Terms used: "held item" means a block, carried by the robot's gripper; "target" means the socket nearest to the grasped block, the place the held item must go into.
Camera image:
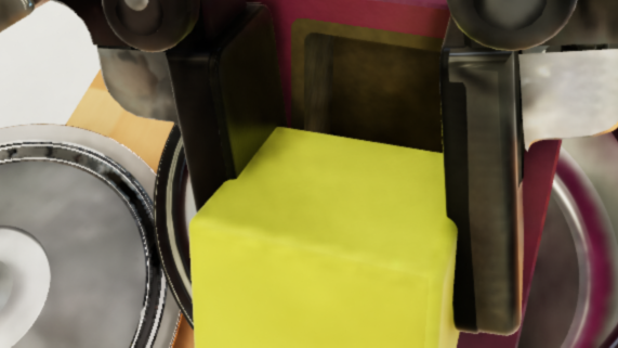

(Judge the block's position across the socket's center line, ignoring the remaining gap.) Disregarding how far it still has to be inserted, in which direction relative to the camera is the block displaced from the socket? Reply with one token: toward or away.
away

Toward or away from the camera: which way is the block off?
Away from the camera

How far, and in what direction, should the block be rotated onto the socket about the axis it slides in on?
3 degrees clockwise

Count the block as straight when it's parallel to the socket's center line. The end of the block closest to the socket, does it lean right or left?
It leans right.

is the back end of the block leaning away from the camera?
no

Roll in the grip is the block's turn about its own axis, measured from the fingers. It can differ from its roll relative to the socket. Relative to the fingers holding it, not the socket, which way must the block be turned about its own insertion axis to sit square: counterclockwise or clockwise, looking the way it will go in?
Counterclockwise

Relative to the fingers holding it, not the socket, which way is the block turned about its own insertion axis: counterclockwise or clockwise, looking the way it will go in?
Clockwise

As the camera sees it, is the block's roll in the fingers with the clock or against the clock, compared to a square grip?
with the clock
